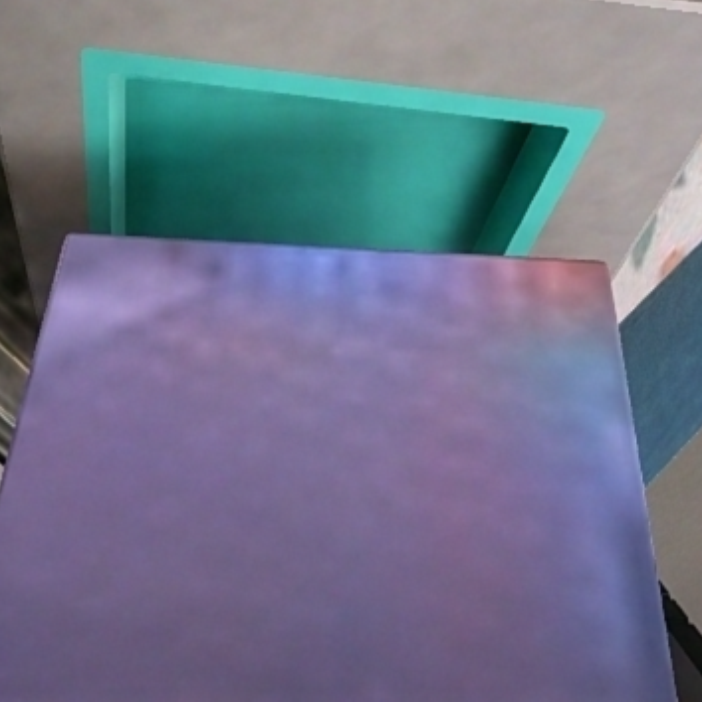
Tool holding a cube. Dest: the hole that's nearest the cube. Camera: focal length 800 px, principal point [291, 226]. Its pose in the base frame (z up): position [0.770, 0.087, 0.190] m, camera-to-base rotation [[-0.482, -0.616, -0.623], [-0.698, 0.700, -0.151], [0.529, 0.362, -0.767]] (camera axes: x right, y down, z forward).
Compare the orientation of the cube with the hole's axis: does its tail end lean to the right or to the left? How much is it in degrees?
0 degrees
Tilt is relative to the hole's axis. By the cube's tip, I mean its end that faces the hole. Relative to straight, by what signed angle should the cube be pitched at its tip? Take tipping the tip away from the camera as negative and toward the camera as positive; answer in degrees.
-11°
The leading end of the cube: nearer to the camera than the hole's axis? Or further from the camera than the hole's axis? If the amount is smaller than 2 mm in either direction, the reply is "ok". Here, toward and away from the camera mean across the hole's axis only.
ok
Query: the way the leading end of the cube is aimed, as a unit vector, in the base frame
[0.17, -0.72, -0.67]
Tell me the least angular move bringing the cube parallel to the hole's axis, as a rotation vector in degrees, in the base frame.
[6, 7, -6]
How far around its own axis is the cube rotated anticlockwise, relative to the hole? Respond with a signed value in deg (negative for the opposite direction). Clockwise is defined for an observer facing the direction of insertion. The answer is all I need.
5
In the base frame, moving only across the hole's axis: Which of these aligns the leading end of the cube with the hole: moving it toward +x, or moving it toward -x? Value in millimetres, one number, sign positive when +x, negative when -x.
1
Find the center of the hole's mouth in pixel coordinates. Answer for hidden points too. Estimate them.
[303, 251]
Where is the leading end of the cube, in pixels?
[314, 350]
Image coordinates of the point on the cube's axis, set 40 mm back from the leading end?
[299, 624]
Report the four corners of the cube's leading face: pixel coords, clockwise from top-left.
[37, 227], [610, 258], [492, 429], [131, 406]
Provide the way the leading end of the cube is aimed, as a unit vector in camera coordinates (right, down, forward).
[0.06, -0.85, 0.52]
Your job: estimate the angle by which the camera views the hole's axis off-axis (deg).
49 degrees
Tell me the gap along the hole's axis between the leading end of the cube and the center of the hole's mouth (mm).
21 mm
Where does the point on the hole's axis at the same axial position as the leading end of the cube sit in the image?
[296, 350]
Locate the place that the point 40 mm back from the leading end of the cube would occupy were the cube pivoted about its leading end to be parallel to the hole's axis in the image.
[301, 611]
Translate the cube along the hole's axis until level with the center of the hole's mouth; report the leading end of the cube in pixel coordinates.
[318, 251]
